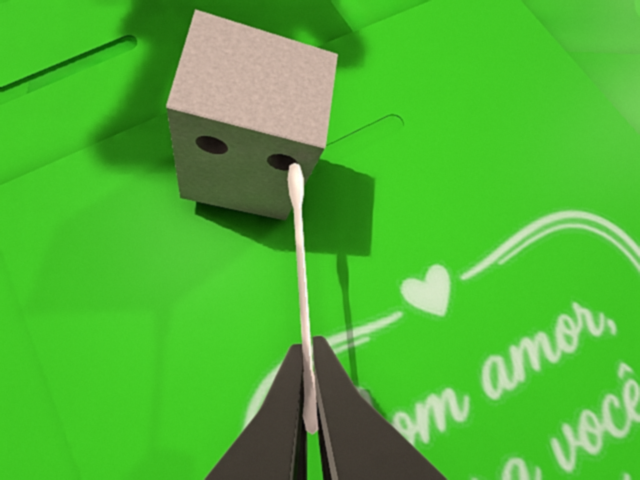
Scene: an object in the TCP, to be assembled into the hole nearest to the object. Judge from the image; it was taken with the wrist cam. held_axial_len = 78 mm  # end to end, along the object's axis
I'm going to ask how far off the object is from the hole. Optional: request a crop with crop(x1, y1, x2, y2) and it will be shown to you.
crop(230, 110, 360, 240)
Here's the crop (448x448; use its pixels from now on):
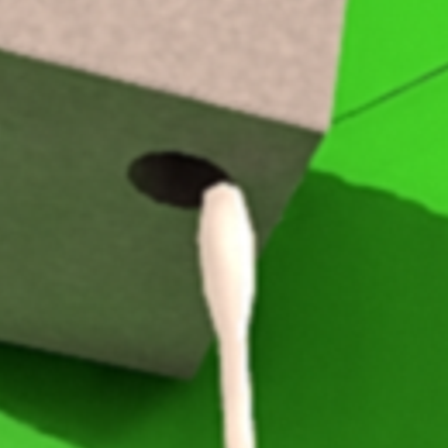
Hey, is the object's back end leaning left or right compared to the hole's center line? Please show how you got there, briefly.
Leading end at (222, 183)
20 mm back along its center line: (235, 384)
If it were straight, that would be at (190, 382)
The difference has a component of 44.8 px right
At about 11.48 px/mm, that's 44.8 / 11.48 = 3.9 mm
Its back end leans asin(3.9 / 20) = 11° that way, so its leading end points left
Answer: right
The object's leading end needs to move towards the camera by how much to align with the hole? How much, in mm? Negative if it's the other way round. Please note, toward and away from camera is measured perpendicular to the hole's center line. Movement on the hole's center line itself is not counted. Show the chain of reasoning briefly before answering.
Leading end at (222, 183), hole at (181, 181)
Gap along the axis ≈ 1.5 mm
Pushed straight in, it lands at (224, 168)
Its miss has a component of 20.4 px closer to the camera
Scale that way ≈ 5.46 px/mm
Offset = 20.4 / 5.46 = 3.7 mm
Answer: -3.7
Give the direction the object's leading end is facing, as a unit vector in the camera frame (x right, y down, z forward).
[-0.08, -0.94, 0.32]
